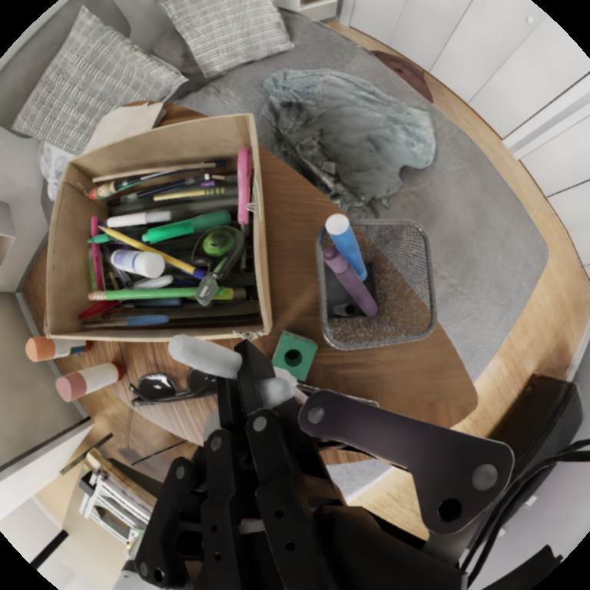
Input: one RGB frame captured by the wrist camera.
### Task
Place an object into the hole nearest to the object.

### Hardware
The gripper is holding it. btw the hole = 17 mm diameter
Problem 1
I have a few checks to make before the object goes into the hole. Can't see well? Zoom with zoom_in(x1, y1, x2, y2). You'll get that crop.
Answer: zoom_in(240, 320, 340, 420)
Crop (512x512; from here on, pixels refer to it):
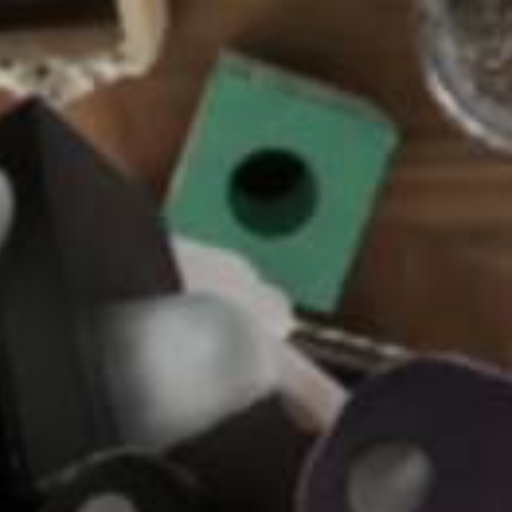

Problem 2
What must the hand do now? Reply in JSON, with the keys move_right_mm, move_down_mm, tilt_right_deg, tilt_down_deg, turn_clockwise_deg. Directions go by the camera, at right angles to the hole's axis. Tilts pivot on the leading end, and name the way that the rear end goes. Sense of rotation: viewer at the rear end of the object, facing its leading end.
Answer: {"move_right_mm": 0.5, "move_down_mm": -4.8, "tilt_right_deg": 23, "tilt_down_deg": 20, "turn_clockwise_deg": 0}
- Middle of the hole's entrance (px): (272, 193)
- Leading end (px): (289, 324)
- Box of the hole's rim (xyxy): [226, 148, 318, 238]
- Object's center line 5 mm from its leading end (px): (275, 321)
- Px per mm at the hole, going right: 5.4
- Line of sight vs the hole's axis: 10°
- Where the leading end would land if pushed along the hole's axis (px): (269, 219)
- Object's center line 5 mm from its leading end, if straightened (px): (291, 335)
